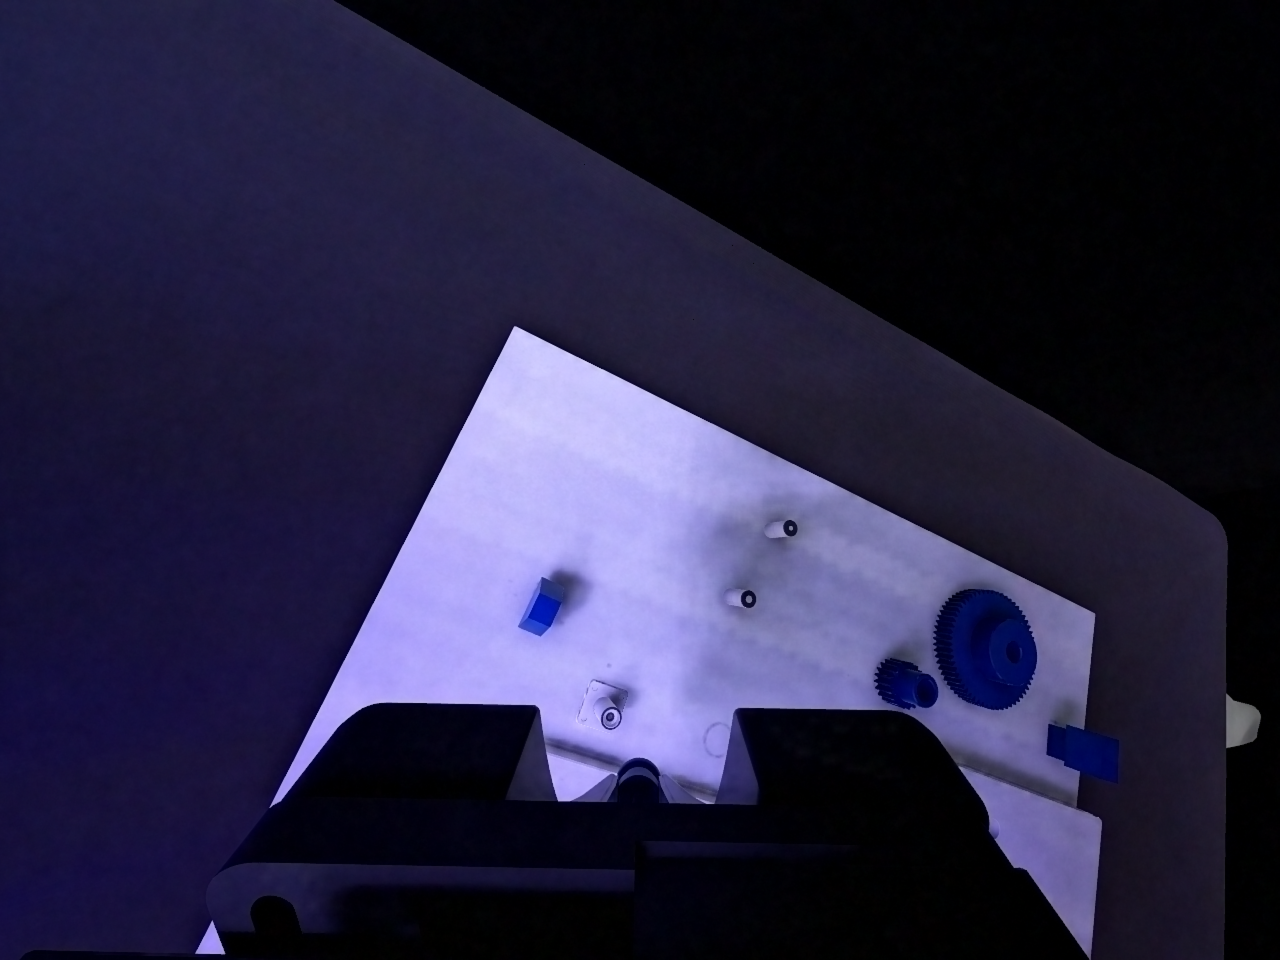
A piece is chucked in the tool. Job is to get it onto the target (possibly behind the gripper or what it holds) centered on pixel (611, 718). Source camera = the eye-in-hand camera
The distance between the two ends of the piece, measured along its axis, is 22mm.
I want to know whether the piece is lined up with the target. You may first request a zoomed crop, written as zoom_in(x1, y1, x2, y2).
zoom_in(540, 690, 720, 870)
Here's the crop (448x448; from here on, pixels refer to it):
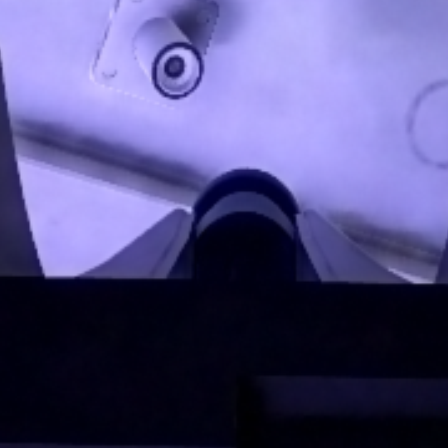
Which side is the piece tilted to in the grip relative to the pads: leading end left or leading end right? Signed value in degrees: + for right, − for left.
-0.6
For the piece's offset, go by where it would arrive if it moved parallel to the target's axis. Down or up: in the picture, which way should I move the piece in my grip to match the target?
up
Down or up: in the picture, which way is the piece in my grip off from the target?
down
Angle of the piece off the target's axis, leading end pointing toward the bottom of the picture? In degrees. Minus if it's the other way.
+4.1
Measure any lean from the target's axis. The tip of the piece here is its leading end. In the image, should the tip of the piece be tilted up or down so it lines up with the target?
up
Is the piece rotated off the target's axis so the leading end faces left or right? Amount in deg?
16.5° right
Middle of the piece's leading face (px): (246, 230)
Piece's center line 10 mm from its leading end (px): (246, 262)
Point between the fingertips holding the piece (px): (239, 242)
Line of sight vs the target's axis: 21.6°
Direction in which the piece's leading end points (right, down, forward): [-0.01, 0.24, 0.97]
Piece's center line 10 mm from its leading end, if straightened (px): (270, 267)
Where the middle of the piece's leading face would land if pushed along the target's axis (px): (178, 126)
